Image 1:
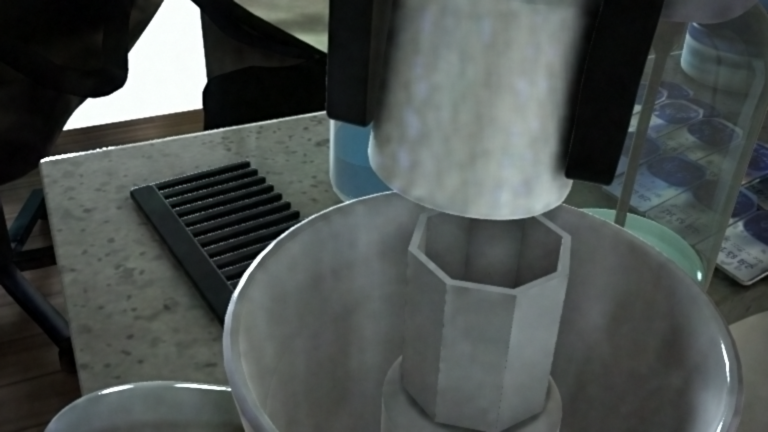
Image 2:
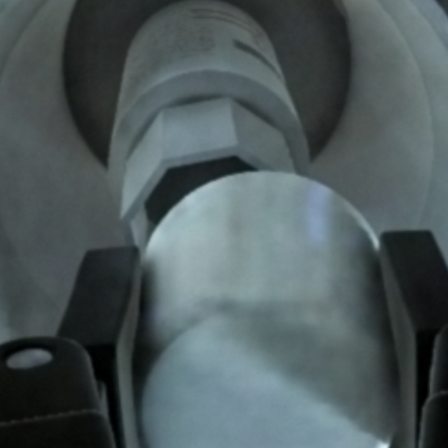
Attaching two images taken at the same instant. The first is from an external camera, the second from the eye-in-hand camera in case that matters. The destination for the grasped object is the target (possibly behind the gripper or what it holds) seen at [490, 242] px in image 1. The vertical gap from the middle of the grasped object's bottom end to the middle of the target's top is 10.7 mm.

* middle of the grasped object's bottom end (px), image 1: (467, 174)
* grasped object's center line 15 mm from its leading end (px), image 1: (483, 91)
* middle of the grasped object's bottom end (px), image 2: (263, 278)
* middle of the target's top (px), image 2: (217, 238)
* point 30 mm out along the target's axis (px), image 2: (226, 314)
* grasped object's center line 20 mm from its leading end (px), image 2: (264, 350)
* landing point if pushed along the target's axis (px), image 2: (258, 253)
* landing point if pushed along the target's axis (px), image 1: (462, 226)

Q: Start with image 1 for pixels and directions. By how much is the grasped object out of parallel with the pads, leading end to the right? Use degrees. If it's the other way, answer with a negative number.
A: -1.1

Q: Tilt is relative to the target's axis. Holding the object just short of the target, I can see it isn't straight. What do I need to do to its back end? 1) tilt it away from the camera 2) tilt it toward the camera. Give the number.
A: 2

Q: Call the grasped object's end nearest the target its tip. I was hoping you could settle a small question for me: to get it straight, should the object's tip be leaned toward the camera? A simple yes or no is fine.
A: No

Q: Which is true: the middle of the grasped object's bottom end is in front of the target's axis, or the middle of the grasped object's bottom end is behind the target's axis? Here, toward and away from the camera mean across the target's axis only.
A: behind

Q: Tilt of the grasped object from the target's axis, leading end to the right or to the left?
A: left

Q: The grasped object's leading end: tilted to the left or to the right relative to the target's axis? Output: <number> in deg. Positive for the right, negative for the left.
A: -5.1

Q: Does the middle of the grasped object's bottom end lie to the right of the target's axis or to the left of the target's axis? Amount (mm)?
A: left, 5 mm
